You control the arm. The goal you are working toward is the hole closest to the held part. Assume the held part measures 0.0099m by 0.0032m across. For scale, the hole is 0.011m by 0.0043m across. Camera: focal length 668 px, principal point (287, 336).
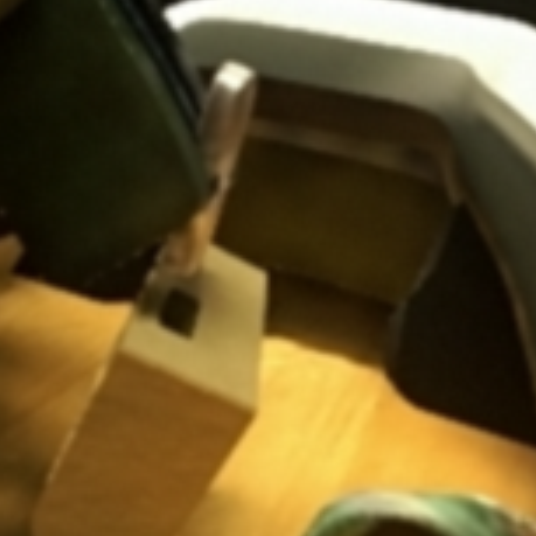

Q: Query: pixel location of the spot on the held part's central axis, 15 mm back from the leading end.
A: (216, 149)

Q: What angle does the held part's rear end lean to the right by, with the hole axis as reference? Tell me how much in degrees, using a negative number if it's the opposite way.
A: -11

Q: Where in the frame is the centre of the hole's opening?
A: (180, 312)

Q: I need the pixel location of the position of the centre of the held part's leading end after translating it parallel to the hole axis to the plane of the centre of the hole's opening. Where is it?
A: (168, 292)

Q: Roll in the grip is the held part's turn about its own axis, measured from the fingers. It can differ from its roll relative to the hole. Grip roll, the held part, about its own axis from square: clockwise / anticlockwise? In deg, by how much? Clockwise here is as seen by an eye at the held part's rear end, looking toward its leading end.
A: clockwise, 1°

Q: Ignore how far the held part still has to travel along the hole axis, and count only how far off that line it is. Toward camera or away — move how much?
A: 3.2 mm toward the camera.

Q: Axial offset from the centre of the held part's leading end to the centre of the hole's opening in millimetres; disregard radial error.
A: 3.5 mm

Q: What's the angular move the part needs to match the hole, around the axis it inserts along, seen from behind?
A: 10 degrees counterclockwise

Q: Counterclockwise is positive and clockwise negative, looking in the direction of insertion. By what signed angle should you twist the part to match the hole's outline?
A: +10°

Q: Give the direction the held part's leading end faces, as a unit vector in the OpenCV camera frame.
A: [-0.33, 0.85, 0.41]

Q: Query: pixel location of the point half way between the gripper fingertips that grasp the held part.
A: (157, 231)

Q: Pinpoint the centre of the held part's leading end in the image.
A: (181, 269)

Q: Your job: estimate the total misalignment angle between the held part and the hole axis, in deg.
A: 11°
